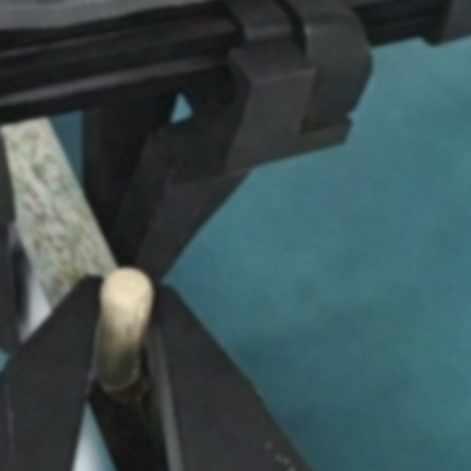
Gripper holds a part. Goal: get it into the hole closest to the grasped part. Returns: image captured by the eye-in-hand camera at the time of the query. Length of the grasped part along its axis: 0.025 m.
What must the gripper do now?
Swing the part's top 6 degrees towards the camera, pivoting on its leading end. Move the part 2.4 mm right. Then push it straight in.
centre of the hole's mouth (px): (126, 382)
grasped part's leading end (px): (113, 376)
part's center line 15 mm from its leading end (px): (122, 321)
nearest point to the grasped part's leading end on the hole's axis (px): (127, 378)
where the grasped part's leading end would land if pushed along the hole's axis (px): (113, 380)
